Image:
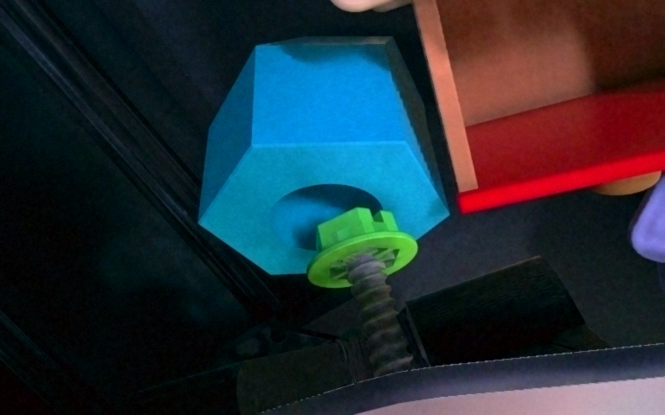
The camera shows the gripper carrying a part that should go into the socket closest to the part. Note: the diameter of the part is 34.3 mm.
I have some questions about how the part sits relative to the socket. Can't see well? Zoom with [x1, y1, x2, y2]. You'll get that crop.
[200, 55, 560, 415]
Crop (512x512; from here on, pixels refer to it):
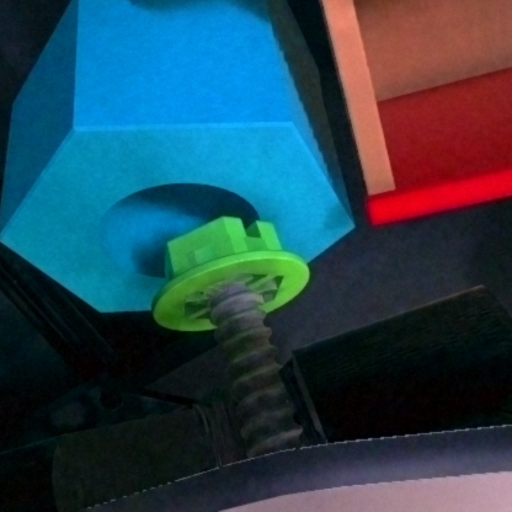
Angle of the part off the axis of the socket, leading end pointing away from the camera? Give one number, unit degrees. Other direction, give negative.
-7
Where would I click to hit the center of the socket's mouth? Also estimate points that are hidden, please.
[179, 235]
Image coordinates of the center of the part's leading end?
[216, 245]
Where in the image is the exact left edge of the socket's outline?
[97, 242]
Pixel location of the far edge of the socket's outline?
[184, 277]
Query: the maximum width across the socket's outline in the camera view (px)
165
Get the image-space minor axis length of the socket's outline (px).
94
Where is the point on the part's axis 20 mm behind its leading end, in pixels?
[241, 329]
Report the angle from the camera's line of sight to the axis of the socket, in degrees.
55
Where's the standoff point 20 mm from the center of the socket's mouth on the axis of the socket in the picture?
[184, 313]
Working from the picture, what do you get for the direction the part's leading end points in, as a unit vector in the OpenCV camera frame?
[-0.24, -0.84, 0.48]
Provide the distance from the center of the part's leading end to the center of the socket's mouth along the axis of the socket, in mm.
4.7
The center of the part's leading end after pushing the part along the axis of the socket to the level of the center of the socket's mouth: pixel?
[214, 228]
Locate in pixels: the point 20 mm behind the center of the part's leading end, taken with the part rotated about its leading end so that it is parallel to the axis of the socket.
[225, 327]
